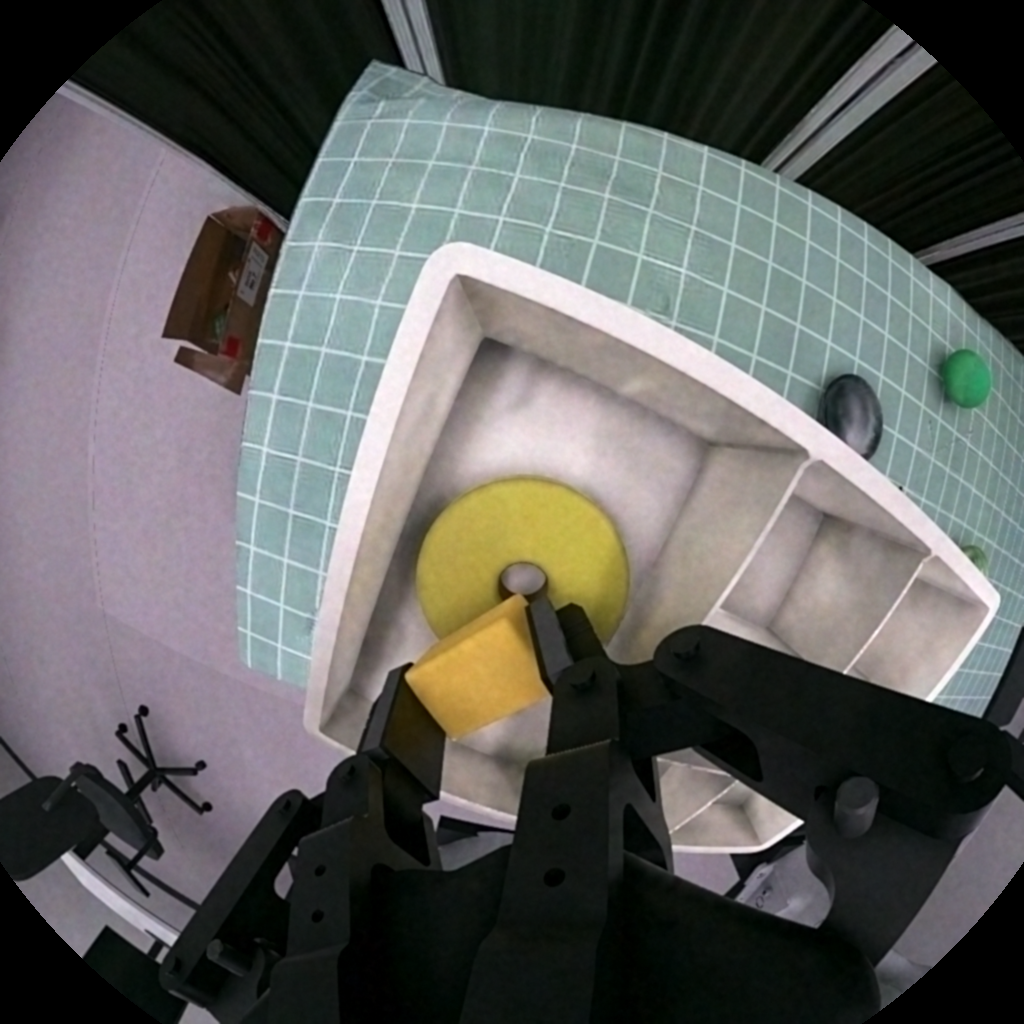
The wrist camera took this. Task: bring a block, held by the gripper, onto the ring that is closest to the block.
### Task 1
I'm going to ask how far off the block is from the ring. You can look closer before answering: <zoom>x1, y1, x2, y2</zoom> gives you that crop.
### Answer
<zoom>140, 400, 680, 940</zoom>
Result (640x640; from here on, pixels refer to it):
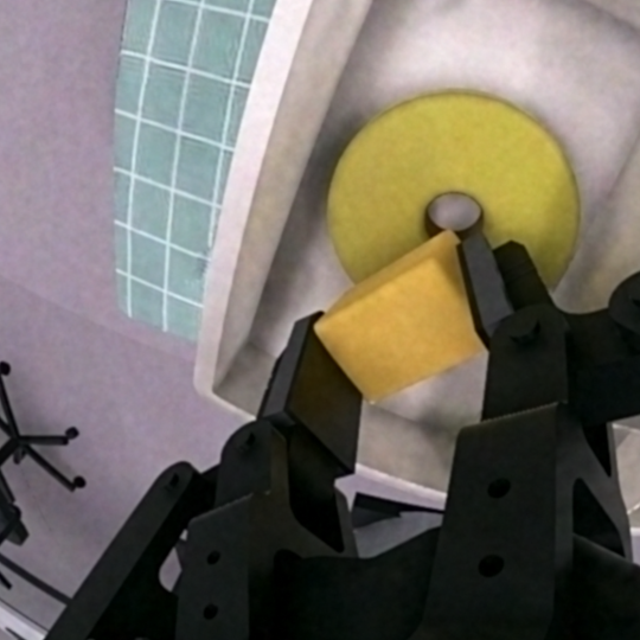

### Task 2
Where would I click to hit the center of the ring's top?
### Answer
x=453, y=225

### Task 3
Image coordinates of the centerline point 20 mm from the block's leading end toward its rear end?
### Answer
x=400, y=334

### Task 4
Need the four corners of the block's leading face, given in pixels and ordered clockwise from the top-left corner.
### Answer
x=343, y=292, x=451, y=225, x=505, y=301, x=395, y=360

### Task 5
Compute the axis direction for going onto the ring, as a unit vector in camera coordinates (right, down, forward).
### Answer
[0.04, -0.18, 0.98]

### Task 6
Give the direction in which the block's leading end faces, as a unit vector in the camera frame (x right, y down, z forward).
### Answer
[0.19, -0.11, 0.98]

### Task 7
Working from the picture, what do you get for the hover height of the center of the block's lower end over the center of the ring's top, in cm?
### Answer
0.38 cm

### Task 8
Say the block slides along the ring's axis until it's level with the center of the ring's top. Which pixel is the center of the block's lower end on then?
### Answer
x=422, y=291

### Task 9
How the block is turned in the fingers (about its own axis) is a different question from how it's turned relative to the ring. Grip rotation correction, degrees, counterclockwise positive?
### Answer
-7°

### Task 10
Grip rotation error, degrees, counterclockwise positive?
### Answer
+7°

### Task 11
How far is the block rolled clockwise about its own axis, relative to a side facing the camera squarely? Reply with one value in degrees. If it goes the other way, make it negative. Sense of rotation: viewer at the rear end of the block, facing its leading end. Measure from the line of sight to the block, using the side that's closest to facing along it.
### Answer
28

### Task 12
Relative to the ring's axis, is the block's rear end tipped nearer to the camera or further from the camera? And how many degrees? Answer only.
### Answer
nearer, 3 degrees

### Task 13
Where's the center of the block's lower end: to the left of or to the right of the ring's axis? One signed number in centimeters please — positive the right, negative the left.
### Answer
-0.63

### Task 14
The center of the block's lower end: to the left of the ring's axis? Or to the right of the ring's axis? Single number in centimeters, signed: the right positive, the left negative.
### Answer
-0.63

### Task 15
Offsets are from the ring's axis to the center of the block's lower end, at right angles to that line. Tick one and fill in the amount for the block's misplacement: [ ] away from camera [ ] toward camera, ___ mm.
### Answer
Away from camera, 19.6 mm

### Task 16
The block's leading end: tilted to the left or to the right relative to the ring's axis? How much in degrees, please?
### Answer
right, 9 degrees

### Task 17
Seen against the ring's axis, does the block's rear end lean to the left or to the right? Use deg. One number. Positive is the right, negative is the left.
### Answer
-9
